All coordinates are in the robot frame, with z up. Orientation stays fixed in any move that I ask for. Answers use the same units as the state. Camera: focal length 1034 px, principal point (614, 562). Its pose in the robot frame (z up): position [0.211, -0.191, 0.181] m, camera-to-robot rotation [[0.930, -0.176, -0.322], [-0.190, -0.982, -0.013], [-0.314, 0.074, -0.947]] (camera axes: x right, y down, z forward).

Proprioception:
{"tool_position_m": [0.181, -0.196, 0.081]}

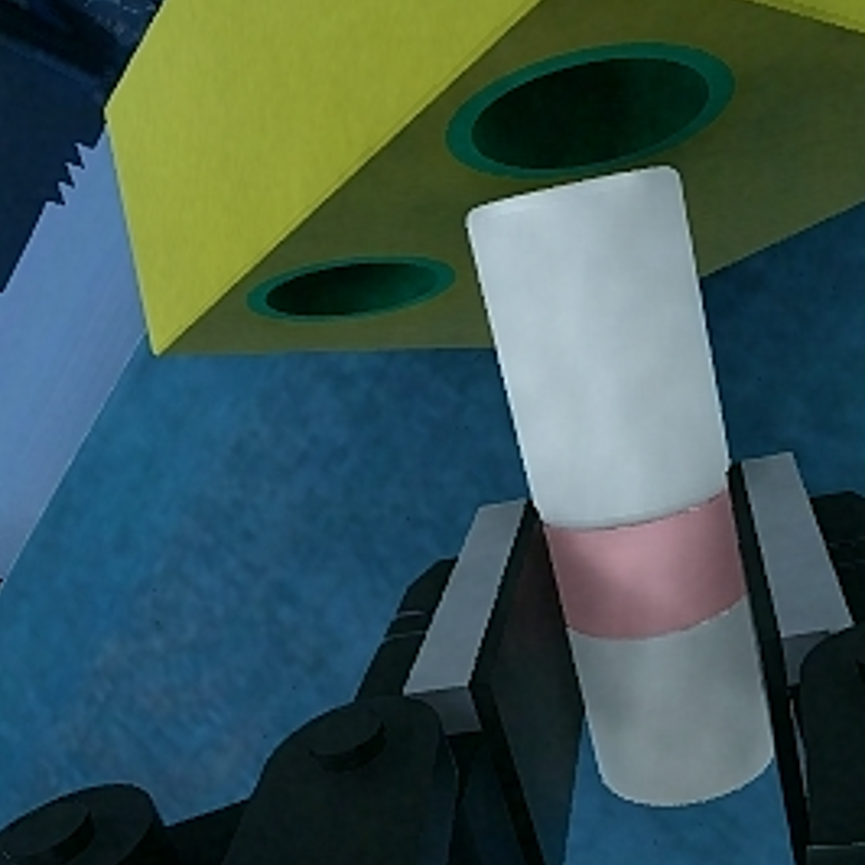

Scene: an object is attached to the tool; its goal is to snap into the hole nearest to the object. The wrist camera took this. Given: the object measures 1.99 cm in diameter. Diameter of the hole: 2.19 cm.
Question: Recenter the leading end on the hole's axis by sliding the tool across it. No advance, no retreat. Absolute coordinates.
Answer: [0.184, -0.196, 0.080]
